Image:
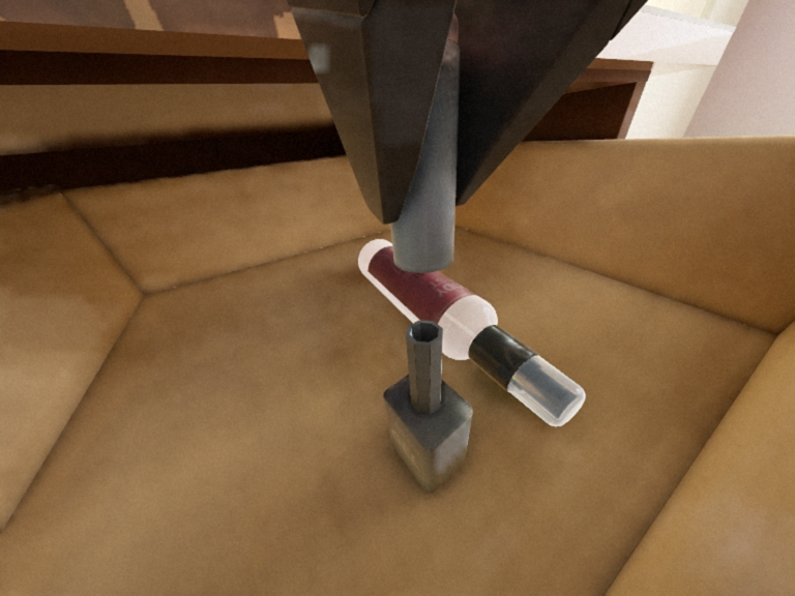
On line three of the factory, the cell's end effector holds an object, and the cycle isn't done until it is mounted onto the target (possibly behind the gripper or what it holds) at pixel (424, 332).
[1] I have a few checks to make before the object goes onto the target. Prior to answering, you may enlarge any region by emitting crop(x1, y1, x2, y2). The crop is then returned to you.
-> crop(290, 70, 600, 380)
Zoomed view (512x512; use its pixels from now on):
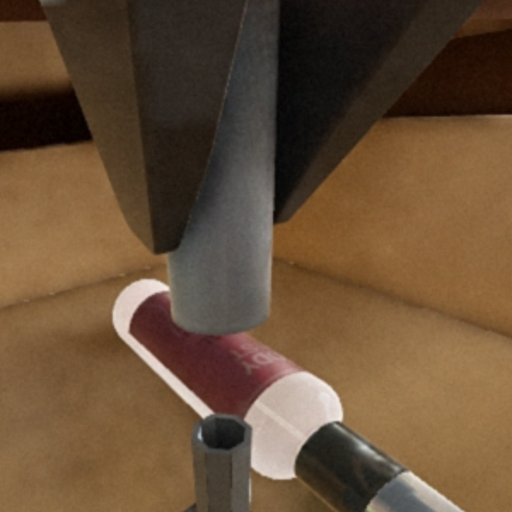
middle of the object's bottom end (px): x=220, y=312
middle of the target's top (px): x=221, y=433
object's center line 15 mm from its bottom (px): x=217, y=223
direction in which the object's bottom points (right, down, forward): [0.09, 0.83, 0.55]
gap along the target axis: 25 mm
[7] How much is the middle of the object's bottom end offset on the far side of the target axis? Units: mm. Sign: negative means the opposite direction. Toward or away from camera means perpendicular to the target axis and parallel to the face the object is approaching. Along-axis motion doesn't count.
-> 3
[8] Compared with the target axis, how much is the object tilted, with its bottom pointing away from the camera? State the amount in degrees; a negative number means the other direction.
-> -0.8
